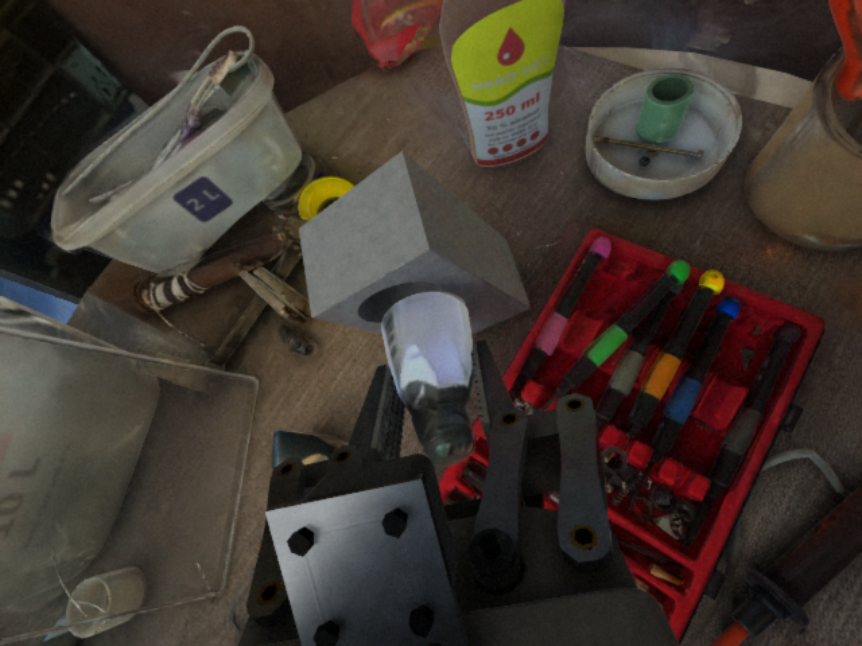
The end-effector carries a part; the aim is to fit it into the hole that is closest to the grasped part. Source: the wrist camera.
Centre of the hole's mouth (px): (400, 303)
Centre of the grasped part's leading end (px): (422, 312)
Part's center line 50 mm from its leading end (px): (442, 410)
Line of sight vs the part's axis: 60 degrees
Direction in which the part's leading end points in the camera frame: [-0.18, -0.86, 0.48]
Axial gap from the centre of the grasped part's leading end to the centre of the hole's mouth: 8 mm
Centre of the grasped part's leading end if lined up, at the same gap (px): (404, 317)
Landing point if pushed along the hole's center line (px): (419, 299)
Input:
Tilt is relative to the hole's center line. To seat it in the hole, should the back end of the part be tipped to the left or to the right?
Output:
right
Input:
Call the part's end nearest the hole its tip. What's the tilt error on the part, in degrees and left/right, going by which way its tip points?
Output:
3° right
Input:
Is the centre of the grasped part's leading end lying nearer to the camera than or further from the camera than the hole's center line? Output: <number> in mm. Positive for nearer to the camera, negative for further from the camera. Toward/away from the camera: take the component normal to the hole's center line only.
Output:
0
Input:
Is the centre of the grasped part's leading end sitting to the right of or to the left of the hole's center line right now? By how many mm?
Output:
Right, 10 mm
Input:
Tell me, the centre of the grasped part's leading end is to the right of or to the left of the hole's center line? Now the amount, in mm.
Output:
Right, 10 mm
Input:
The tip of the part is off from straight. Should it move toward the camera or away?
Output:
toward
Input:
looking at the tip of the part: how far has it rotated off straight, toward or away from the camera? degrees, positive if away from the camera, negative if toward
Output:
+8°
